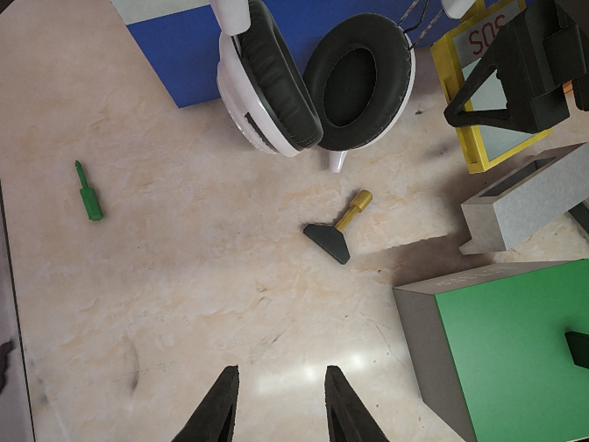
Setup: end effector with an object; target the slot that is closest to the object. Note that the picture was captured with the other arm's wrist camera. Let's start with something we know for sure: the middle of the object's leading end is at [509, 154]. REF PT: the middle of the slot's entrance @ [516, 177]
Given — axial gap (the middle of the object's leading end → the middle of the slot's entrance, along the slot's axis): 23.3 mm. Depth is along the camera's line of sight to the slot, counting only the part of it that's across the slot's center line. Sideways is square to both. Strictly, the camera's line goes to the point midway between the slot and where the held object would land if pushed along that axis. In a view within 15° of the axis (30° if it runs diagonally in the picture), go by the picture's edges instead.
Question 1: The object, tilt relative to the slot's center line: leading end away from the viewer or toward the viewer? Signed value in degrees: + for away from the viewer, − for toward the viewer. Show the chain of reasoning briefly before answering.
If it were straight, the object would be seen about 74° from end-on
It's seen about 75° from end-on
Its rear end leans 75 - 74 = 1° away from the viewer, so its leading end points toward the viewer
=> -1
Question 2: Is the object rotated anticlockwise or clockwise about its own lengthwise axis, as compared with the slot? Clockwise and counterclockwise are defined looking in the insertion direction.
Clockwise
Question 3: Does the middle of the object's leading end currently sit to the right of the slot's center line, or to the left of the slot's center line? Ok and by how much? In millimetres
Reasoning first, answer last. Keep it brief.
Leading end at [509, 154], slot at [516, 177]
Gap along the axis ≈ 23.3 mm
Pushed straight in, it lands at [514, 176]
Its miss has a component of 1.7 px to the left
Scale that way ≈ 1.55 px/mm
Offset = 1.7 / 1.55 = 1.1 mm
=> 1.1 mm left
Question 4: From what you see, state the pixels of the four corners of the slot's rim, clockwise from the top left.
[477, 197], [534, 160], [558, 156], [497, 196]
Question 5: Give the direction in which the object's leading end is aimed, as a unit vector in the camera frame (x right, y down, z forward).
[0.50, 0.83, 0.24]
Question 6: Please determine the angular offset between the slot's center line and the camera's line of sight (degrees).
70
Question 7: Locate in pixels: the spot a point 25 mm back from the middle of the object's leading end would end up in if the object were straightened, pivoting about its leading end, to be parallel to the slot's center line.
[502, 128]
